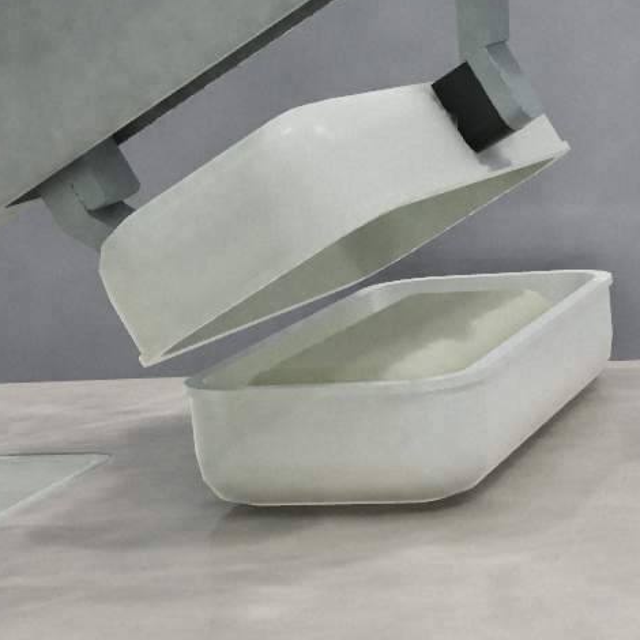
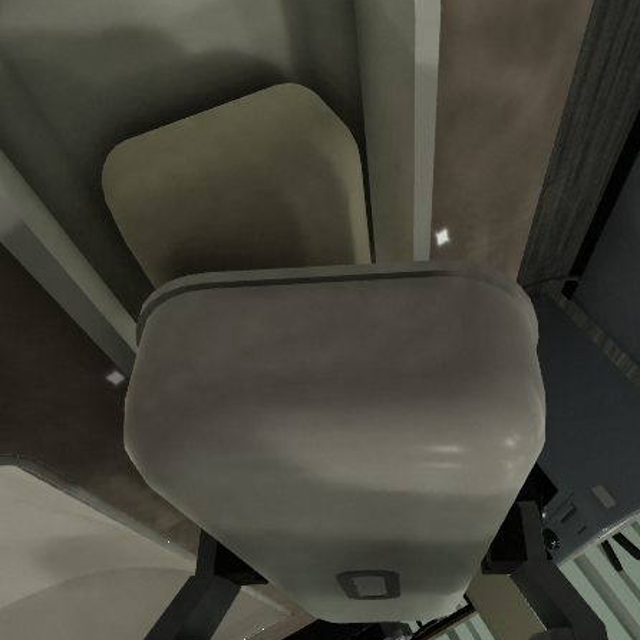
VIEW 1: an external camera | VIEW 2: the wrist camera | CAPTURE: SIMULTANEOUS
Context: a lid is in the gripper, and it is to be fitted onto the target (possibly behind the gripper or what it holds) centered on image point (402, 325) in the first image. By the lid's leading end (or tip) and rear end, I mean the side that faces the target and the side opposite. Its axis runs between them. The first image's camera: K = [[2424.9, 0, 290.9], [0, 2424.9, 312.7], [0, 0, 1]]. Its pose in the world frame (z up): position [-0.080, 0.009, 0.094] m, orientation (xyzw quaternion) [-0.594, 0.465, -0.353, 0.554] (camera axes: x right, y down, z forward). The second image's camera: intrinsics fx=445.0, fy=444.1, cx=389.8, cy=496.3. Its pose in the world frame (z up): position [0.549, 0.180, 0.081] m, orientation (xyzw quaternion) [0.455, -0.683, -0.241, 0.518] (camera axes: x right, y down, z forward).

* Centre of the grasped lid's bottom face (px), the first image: (377, 247)
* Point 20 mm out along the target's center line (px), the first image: (394, 238)
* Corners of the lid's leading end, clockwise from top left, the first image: (117, 378), (389, 204), (584, 143), (369, 278)
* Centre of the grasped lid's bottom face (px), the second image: (370, 496)
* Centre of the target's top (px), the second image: (326, 417)
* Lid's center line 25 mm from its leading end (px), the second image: (370, 579)
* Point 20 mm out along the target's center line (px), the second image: (359, 473)
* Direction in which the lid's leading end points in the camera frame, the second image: [-0.03, -0.91, 0.40]
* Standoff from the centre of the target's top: 20.3 mm
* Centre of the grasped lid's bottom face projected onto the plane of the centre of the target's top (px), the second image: (339, 445)
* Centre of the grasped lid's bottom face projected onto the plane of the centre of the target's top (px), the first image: (386, 338)
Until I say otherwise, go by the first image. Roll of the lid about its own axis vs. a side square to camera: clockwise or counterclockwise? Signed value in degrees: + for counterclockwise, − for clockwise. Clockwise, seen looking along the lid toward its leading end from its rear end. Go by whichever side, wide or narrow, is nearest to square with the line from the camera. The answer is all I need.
-19
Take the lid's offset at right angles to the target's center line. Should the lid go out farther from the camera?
Yes
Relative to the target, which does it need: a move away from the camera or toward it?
away
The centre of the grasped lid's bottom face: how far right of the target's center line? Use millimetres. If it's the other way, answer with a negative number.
-3.9
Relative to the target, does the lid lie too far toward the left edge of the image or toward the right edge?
It lies too far toward the left edge.
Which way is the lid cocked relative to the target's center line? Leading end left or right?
Right
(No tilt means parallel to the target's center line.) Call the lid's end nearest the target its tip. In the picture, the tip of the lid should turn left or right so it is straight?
left
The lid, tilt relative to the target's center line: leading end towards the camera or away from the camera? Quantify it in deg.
Towards, 11 degrees
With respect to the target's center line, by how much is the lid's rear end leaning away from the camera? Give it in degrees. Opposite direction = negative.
11
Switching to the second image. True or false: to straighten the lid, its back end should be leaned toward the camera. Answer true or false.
false
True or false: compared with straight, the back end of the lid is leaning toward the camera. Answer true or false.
true
